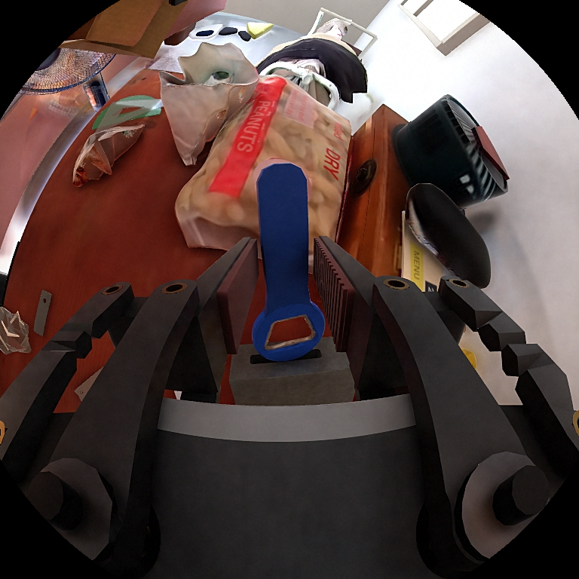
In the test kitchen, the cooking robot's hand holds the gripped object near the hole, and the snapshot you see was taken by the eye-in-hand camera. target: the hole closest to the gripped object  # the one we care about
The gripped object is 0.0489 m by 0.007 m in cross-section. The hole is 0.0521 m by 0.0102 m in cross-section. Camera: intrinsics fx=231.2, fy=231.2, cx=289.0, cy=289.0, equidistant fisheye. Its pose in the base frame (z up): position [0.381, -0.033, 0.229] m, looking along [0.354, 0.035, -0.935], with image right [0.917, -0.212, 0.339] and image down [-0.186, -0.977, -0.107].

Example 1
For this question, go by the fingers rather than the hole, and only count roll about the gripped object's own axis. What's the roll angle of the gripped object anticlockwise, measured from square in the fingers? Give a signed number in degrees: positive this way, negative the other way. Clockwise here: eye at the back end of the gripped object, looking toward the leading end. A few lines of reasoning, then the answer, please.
Across its leading end, its midline runs from (279, 360) to (301, 354)
Square in the fingers, that would run from (278, 357) to (302, 356)
So it's rolled about 17° anticlockwise
So: 17
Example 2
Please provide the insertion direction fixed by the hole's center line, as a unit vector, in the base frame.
[0.00, -0.88, -0.47]
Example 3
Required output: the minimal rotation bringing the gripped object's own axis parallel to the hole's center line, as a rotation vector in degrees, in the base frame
[-5, 1, -3]
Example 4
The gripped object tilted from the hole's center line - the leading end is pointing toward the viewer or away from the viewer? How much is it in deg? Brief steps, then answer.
If it were straight, the gripped object would be seen about 49° from end-on
It's seen about 43° from end-on
Its back end leans 49 - 43 = 6° toward the viewer, so its leading end points away from the viewer
So: 6° away
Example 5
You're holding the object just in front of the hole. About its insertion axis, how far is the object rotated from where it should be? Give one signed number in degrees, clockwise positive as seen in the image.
-11°
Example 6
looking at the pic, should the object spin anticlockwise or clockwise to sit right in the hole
clockwise
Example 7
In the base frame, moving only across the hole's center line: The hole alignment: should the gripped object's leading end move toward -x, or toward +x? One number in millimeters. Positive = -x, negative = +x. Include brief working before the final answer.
Move to the right ≈ -3.5 mm, along [0.93, -0.18, 0.33]
Move away from the viewer ≈ 2.0 mm, along [0.37, 0.44, -0.82]
x: -3.5 × 0.93 + 2.0 × 0.37 = -2.5 mm
So: 2.5
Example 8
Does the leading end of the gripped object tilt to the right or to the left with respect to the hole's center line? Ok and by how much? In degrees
1° right
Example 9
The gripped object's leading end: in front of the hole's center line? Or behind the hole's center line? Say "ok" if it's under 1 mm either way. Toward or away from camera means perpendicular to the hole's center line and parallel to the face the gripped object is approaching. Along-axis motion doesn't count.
in front
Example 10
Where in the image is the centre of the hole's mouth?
(285, 356)
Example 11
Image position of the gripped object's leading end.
(290, 357)
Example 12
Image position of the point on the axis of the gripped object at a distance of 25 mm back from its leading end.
(289, 331)
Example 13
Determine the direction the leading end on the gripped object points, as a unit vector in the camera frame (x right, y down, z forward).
[0.04, 0.86, 0.50]
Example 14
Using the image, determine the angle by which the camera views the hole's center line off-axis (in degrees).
49
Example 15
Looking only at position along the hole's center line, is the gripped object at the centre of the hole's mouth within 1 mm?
yes
